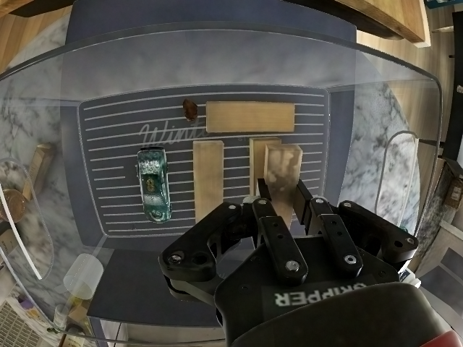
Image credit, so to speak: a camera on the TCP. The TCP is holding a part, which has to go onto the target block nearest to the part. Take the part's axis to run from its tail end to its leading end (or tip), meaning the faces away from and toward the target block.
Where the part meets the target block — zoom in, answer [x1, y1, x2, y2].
[200, 100, 370, 270]
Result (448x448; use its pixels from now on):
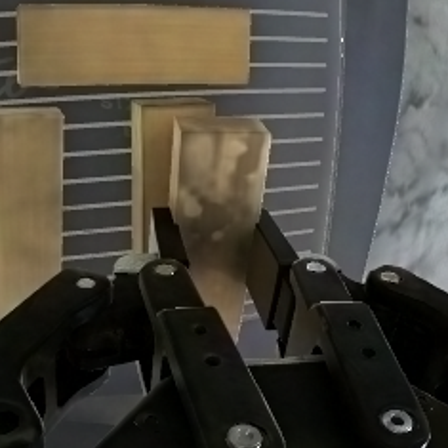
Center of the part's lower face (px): (205, 229)
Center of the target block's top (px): (177, 214)
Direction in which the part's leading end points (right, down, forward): [0.02, -0.43, 0.90]
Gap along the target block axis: 14.6 mm
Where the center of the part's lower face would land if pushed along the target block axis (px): (190, 214)
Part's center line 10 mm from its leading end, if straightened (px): (217, 241)
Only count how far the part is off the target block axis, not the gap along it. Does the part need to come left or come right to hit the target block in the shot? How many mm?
Left, 4.4 mm
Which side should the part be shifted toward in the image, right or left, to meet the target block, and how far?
Left, 4.4 mm
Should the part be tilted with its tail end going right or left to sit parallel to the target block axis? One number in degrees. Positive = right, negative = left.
10
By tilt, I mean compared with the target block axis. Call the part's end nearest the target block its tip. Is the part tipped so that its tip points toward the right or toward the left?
Its tip points toward the right.
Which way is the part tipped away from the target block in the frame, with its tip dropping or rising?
rising
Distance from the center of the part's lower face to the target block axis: 4.4 mm
